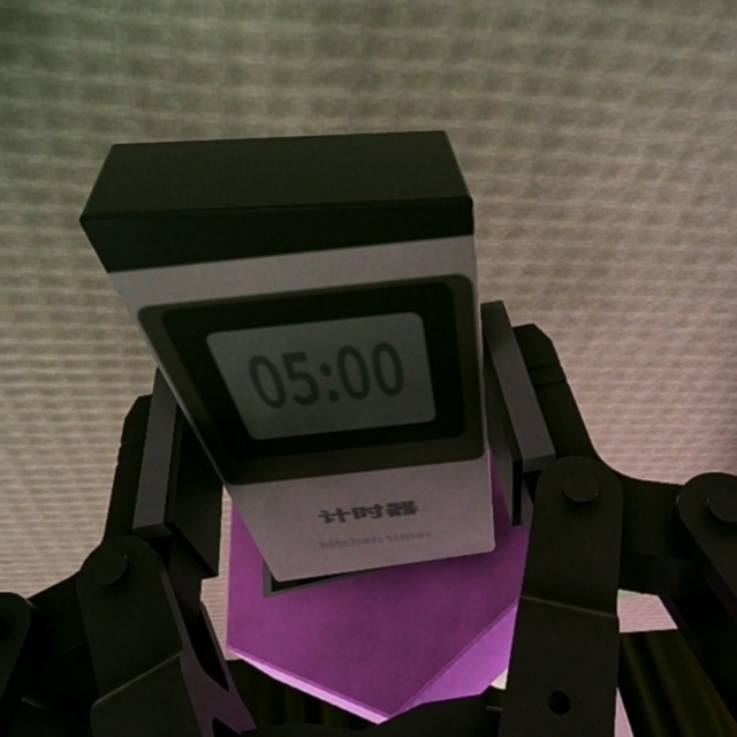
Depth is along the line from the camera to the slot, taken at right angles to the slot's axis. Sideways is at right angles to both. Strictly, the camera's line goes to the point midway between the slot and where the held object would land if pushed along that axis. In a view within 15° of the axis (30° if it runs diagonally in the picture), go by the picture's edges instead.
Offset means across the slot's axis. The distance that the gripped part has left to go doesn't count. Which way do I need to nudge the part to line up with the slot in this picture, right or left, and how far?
Left, 1.5 mm
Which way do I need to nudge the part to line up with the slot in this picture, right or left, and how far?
Left, 1.5 mm
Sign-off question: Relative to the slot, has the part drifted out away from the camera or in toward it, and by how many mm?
In toward the camera, 8.1 mm
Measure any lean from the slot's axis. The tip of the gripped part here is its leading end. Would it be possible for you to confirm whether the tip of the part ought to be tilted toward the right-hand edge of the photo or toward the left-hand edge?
It ought to be tilted toward the right-hand edge.
